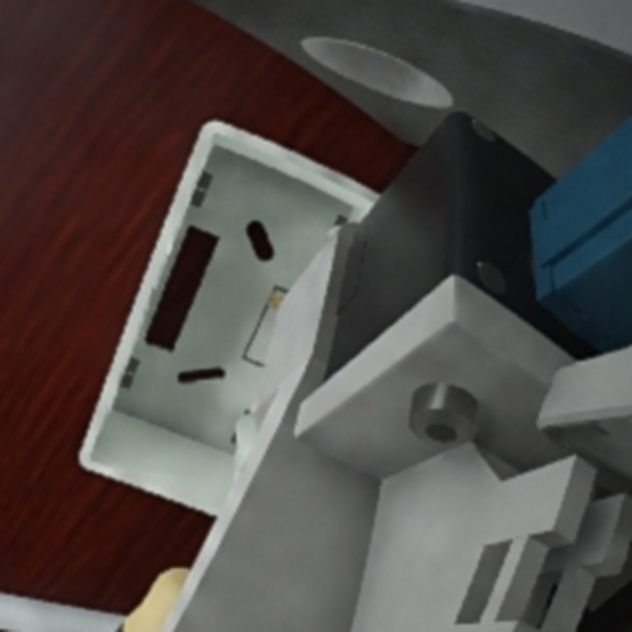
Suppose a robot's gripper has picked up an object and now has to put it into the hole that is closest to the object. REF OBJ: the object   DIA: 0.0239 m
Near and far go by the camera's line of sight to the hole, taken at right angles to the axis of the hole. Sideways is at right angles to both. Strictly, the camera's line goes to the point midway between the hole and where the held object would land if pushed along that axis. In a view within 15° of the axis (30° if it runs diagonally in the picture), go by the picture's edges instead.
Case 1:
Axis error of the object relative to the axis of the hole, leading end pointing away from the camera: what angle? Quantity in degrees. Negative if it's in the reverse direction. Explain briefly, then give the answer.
Leading end at (198, 578)
10 mm back along its center line: (179, 611)
If it were straight, that would be at (183, 607)
The difference has a component of 5.9 px toward the camera
At about 2.7 px/mm, that's 5.9 / 2.7 = 2.2 mm
Its tail end leans asin(2.2 / 10) = 13° that way, so its leading end points away from the camera
Answer: 13
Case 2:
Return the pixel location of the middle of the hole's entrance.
(378, 73)
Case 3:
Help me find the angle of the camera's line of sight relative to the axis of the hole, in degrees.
75
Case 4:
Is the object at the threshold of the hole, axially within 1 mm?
no
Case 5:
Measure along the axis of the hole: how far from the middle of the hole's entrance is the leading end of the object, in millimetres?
111.5 mm
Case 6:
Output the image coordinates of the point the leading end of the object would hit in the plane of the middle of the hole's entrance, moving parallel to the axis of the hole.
(408, 85)
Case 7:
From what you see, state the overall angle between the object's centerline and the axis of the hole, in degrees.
13
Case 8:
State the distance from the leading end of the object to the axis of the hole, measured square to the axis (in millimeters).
5.5
